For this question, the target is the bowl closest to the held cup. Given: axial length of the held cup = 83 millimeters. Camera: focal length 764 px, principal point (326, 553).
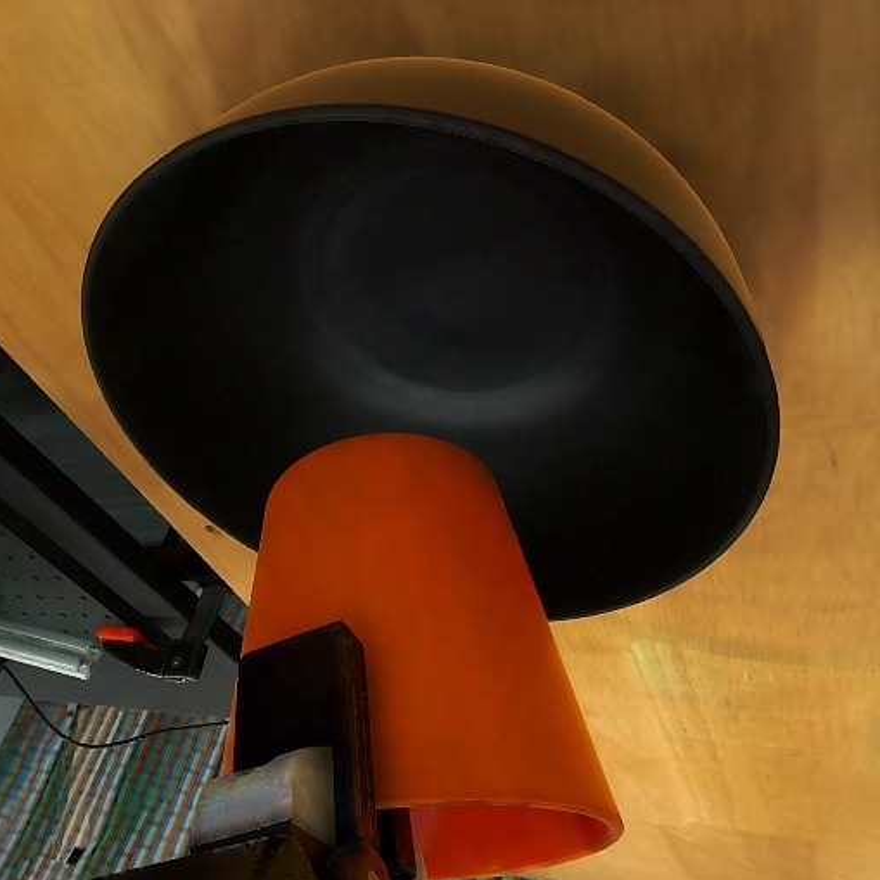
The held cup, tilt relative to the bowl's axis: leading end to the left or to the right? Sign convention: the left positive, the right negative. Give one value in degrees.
+20
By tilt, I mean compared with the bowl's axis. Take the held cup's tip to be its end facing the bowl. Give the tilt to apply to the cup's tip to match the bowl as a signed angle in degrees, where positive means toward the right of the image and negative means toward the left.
+20°
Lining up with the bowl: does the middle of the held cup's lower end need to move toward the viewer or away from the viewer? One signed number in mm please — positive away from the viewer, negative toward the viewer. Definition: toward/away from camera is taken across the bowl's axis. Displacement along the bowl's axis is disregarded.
-1.7
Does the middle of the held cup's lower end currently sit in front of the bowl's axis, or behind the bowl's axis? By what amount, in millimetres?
Behind, 1.7 mm
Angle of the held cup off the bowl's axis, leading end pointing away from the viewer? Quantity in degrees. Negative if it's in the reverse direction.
+4
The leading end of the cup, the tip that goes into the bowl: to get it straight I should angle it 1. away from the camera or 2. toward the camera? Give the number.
2
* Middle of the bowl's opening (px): (392, 451)
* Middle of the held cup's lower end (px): (380, 500)
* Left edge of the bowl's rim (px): (90, 345)
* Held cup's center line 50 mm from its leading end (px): (397, 689)
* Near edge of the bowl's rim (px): (500, 146)
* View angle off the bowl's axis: 52 degrees
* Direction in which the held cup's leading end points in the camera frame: [-0.04, -0.85, 0.53]
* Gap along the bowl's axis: 14.2 mm
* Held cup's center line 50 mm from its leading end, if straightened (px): (316, 679)
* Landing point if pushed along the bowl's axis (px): (395, 457)
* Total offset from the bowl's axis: 2.1 mm
